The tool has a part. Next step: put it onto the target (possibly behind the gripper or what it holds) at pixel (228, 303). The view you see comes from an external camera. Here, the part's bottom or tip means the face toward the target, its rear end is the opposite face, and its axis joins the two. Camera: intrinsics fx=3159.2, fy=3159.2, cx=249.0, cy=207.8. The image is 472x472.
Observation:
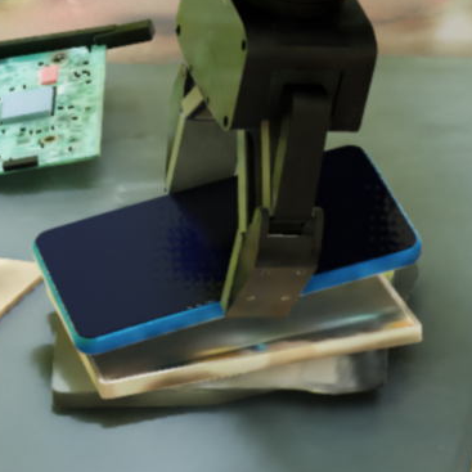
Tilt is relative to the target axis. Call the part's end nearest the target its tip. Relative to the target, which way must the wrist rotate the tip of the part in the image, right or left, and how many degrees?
Left, 3 degrees
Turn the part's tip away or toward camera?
toward
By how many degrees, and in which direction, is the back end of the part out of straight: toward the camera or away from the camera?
13°, toward the camera
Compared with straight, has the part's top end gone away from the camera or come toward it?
Toward
